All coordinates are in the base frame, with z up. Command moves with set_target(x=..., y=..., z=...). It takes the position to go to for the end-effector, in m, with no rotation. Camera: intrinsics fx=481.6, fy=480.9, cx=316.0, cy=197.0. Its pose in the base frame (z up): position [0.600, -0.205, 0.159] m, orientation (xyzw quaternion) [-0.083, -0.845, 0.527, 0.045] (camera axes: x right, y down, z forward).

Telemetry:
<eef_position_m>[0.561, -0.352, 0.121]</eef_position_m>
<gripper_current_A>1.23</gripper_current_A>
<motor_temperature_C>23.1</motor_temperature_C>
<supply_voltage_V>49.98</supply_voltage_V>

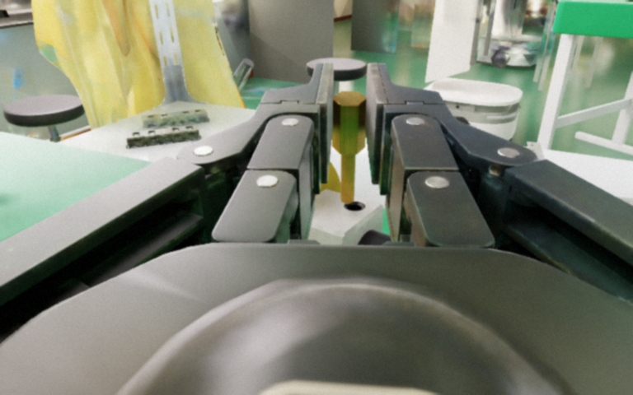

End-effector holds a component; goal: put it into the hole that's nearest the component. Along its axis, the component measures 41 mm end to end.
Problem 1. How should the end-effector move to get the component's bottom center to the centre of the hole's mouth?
set_target(x=0.558, y=-0.354, z=0.118)
